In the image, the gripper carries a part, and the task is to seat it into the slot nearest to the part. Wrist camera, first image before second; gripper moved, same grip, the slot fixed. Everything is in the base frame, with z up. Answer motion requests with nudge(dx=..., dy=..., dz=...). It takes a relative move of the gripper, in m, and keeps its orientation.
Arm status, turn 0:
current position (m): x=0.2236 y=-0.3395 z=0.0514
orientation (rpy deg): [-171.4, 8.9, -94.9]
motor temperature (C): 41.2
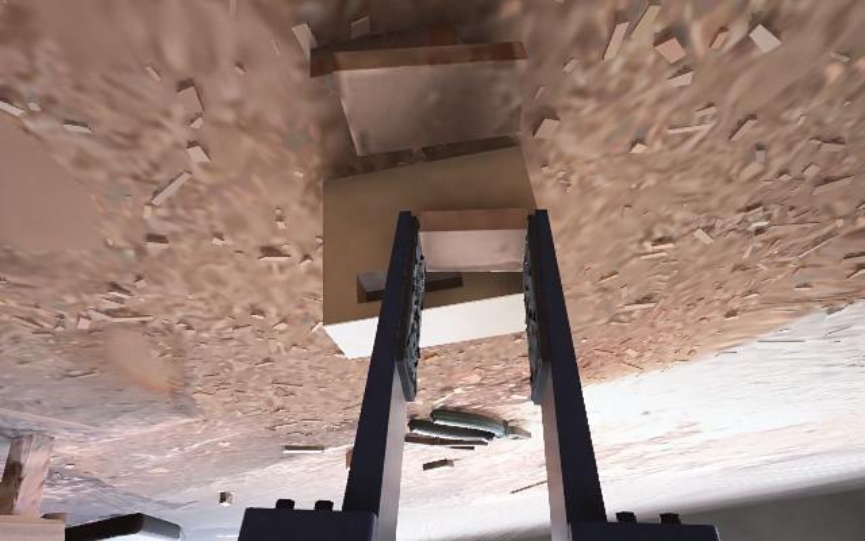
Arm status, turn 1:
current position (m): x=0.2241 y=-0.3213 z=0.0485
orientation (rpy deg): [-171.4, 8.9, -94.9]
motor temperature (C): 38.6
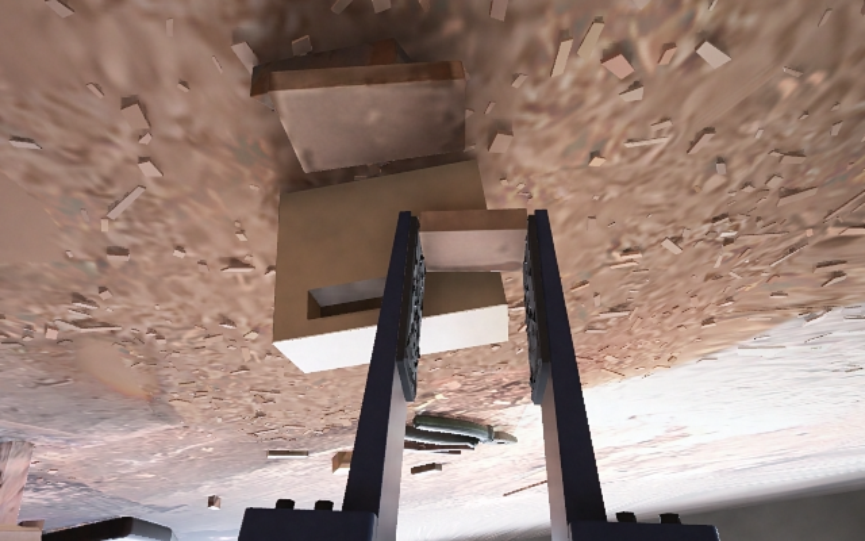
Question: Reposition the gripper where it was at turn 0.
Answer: nudge(dx=-0.0005, dy=-0.0182, dz=0.0029)

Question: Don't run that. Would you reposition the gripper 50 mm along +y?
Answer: nudge(dx=0.0000, dy=0.0500, dz=0.0000)

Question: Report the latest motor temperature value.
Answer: 38.6 C
